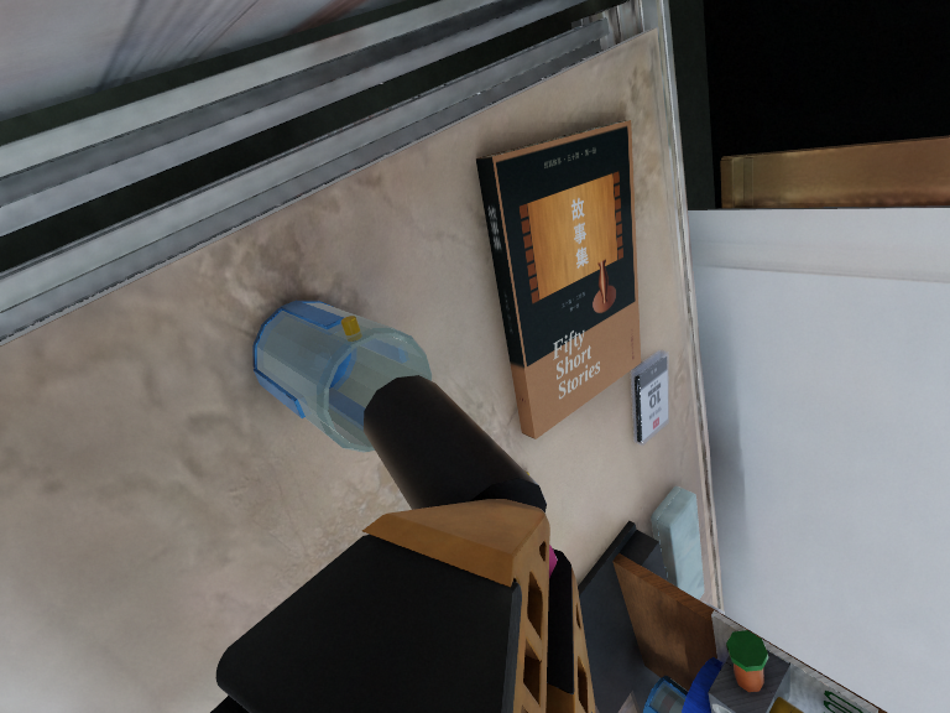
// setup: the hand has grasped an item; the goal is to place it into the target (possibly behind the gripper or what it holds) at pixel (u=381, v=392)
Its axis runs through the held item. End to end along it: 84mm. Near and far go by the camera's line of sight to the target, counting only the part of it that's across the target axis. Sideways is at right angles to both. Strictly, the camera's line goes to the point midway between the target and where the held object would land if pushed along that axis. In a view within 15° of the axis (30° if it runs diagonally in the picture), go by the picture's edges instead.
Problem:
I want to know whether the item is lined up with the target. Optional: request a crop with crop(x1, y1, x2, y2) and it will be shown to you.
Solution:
crop(290, 270, 630, 610)
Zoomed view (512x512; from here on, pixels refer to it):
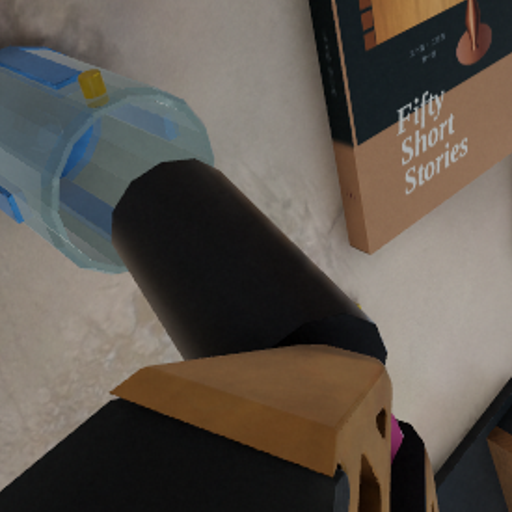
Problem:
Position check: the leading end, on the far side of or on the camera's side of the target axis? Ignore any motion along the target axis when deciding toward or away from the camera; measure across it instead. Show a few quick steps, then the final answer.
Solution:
Leading end at (173, 217), target at (138, 185)
Gap along the axis ≈ 17.3 mm
Pushed straight in, it lands at (138, 197)
Its miss has a component of 6.3 px away from the camera
Scale that way ≈ 3.07 px/mm
Offset = 6.3 / 3.07 = 2.1 mm
So: far side
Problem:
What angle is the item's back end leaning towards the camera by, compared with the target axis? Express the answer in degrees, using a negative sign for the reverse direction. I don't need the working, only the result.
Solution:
4
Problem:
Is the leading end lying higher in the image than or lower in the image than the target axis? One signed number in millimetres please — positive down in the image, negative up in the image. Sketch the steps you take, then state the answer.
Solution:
Leading end at (173, 217), target at (138, 185)
Gap along the axis ≈ 17.3 mm
Pushed straight in, it lands at (138, 197)
Its miss has a component of 11.3 px down in the image
Scale that way ≈ 3.78 px/mm
Offset = 11.3 / 3.78 = 3.0 mm
So: 3.0
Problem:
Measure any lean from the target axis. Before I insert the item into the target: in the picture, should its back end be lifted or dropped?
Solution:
Lifted
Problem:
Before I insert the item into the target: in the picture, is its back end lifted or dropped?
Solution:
Dropped
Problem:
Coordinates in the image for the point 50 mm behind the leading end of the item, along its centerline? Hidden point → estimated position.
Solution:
(266, 333)
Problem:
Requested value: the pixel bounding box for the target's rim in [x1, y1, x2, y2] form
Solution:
[58, 102, 208, 266]
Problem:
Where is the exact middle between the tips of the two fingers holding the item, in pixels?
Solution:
(368, 386)
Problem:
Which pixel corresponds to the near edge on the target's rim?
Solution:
(71, 147)
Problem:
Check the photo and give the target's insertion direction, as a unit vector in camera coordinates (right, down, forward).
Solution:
[-0.64, -0.22, 0.73]
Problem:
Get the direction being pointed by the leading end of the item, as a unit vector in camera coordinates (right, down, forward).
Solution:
[-0.48, -0.37, 0.80]
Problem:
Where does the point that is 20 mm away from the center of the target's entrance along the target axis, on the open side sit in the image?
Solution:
(179, 207)
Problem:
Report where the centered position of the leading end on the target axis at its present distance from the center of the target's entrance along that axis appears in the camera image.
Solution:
(174, 204)
